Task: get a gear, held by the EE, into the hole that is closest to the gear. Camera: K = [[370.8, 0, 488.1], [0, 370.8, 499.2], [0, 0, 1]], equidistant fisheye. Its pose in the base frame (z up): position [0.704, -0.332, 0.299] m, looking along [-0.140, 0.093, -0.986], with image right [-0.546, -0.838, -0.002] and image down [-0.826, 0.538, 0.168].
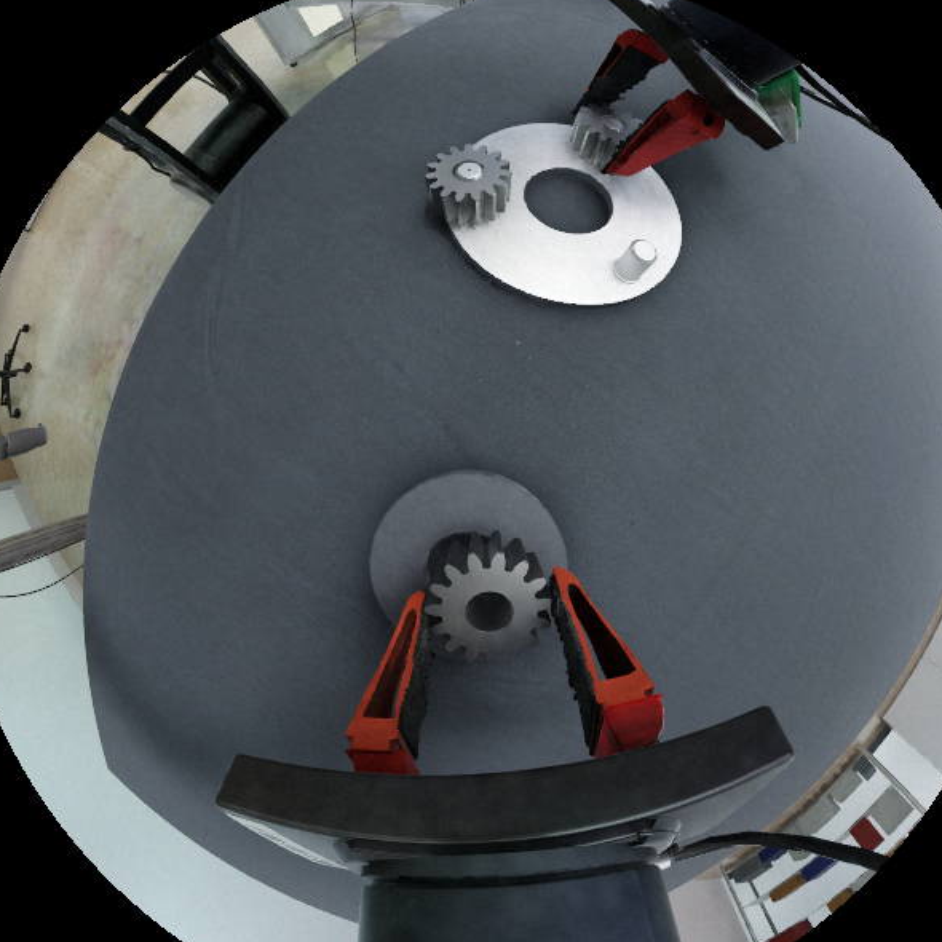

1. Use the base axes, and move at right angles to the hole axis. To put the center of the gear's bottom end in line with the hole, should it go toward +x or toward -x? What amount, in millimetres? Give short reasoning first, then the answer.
Move to the right ≈ -9.3 mm, along [-0.62, -0.78, 0.00]
Move away from the viewer ≈ 11.5 mm, along [-0.78, 0.62, 0.00]
x: -9.3 × -0.62 + 11.5 × -0.78 = -3.2 mm
Final answer: 3.2 mm -x

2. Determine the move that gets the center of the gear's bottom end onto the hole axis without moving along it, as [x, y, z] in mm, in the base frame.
[-3.3, 14.4, 0.0]

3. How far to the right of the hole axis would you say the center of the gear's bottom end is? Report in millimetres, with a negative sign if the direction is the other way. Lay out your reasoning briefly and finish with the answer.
Leading end at (488, 582), hole at (467, 575)
Gap along the axis ≈ 33.7 mm
Pushed straight in, it lands at (488, 555)
Its miss has a component of 19.4 px to the right
Scale that way ≈ 2.09 px/mm
Offset = 19.4 / 2.09 = 9.3 mm
Final answer: 9.3

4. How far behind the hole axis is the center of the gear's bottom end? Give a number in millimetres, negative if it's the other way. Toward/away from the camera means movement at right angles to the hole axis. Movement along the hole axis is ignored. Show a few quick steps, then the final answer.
Leading end at (488, 582), hole at (467, 575)
Gap along the axis ≈ 33.7 mm
Pushed straight in, it lands at (488, 555)
Its miss has a component of 22.5 px toward the viewer
Scale that way ≈ 1.96 px/mm
Offset = 22.5 / 1.96 = 11.5 mm
Final answer: -11.5

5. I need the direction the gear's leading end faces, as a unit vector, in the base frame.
[0.03, 0.00, -1.00]

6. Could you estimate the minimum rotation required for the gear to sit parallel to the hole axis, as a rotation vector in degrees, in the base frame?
[0, 2, 0]

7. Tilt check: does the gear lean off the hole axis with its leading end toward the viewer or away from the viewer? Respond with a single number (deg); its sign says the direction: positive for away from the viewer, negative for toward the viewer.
-1
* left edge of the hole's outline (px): (422, 571)
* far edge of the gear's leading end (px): (483, 628)
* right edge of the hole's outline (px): (512, 579)
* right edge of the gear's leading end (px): (542, 585)
